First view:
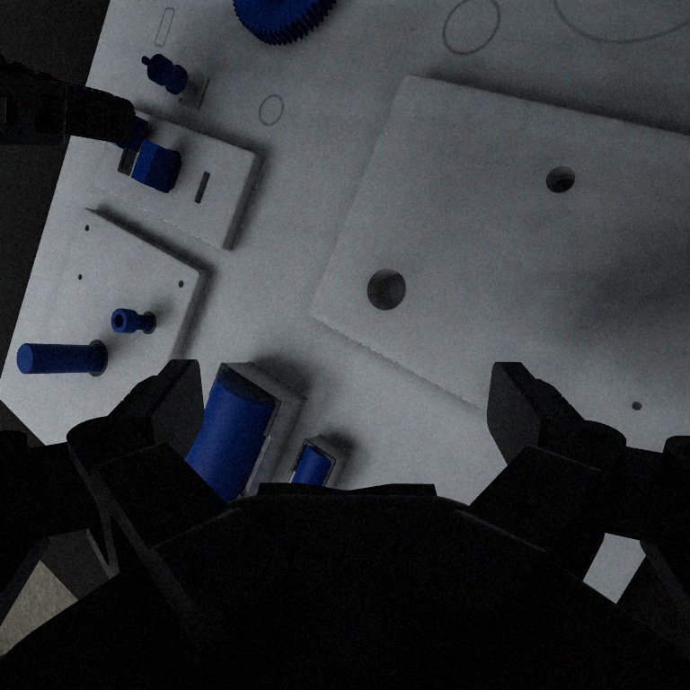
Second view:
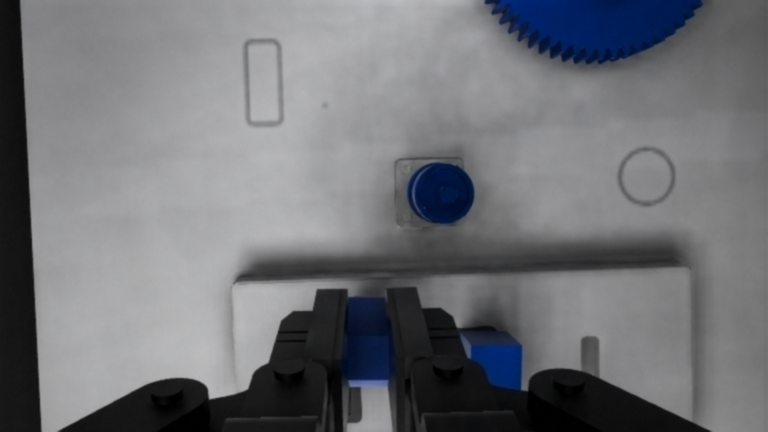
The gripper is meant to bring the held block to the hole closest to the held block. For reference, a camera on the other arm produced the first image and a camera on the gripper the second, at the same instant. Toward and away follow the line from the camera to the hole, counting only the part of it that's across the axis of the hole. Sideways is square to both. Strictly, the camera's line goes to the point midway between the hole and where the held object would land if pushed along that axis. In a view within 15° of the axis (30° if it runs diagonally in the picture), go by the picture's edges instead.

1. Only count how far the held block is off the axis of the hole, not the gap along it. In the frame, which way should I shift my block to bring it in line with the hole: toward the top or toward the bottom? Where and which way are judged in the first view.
bottom
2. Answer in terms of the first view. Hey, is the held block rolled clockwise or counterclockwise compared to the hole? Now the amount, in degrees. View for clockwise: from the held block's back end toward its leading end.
1° clockwise
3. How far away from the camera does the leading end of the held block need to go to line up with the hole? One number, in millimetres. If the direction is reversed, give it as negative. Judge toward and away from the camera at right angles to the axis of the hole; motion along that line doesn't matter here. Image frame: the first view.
+7.9
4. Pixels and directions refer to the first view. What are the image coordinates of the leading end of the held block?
(140, 135)
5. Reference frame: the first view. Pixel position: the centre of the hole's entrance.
(129, 153)
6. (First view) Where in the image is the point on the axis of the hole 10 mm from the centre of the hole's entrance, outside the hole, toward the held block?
(113, 147)
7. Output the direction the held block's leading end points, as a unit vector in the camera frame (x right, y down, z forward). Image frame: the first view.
[0.51, 0.03, 0.86]
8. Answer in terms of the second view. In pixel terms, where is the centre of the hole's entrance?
(335, 377)
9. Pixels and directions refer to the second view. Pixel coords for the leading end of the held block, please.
(367, 331)
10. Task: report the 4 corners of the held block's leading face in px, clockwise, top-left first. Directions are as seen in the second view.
(353, 295), (380, 295), (380, 367), (353, 367)
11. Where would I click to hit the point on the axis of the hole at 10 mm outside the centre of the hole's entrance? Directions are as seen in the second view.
(335, 388)
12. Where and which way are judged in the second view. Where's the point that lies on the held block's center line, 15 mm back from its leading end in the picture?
(367, 346)
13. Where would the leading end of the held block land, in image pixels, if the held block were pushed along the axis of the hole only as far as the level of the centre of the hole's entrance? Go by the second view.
(366, 329)
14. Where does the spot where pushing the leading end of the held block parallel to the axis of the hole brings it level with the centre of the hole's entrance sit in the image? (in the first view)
(144, 137)
